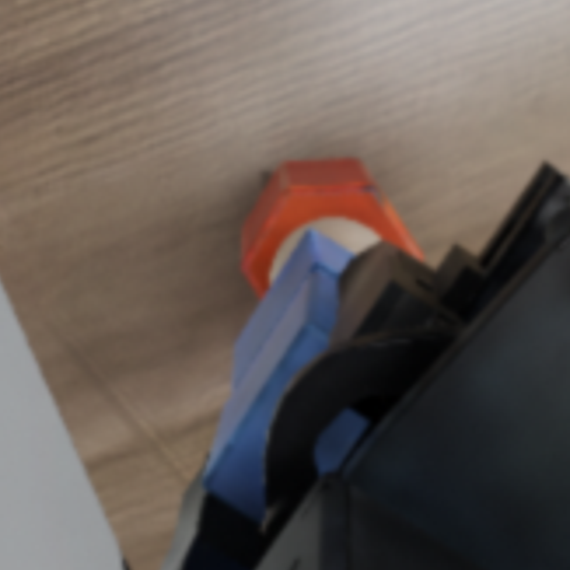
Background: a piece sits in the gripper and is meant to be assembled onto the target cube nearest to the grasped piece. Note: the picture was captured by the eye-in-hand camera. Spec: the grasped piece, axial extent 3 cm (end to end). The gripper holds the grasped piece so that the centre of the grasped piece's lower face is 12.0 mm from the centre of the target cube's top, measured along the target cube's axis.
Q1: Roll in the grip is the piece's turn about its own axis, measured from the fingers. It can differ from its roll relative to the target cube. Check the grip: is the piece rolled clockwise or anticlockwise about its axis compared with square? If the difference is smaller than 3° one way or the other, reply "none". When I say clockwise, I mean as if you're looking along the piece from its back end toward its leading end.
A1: none

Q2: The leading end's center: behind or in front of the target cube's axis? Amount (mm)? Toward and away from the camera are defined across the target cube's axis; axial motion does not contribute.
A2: 2 mm in front

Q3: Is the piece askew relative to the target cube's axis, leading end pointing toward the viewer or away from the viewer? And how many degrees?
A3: 2° away

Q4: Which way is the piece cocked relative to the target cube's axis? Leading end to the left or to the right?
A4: Right

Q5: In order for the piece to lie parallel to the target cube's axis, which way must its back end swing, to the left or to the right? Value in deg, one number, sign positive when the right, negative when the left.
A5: 4
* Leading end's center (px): (340, 385)
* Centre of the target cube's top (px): (339, 370)
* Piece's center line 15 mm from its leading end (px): (340, 420)
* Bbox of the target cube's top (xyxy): [227, 259, 452, 477]
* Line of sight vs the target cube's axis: 20°
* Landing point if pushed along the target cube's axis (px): (334, 361)
